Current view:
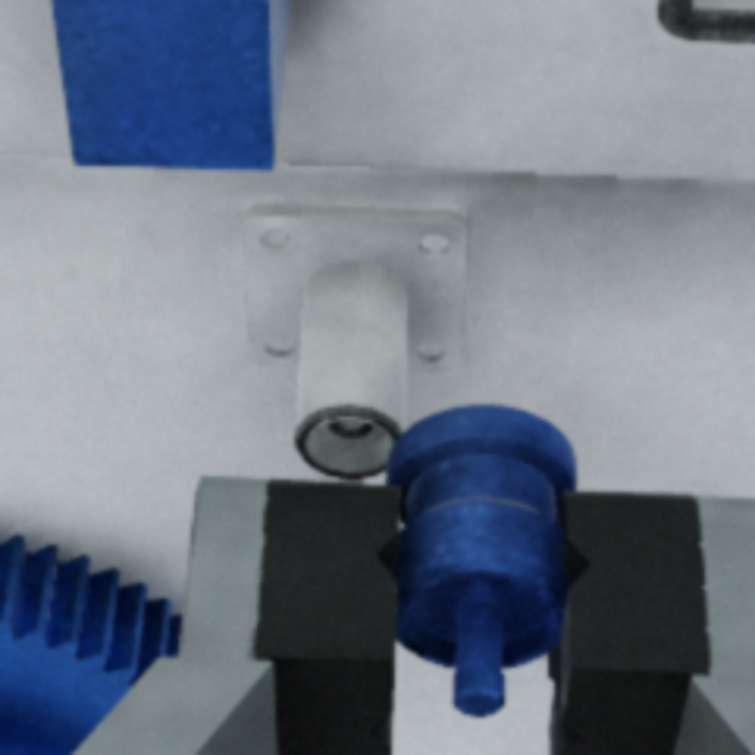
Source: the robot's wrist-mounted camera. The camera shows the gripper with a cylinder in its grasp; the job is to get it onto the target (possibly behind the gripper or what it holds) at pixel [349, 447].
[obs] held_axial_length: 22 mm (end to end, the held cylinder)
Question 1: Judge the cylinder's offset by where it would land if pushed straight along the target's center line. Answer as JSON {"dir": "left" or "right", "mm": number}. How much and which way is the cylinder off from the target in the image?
{"dir": "right", "mm": 10.0}
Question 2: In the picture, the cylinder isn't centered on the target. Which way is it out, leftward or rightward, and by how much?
Rightward, 10.0 mm
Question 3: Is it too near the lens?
No
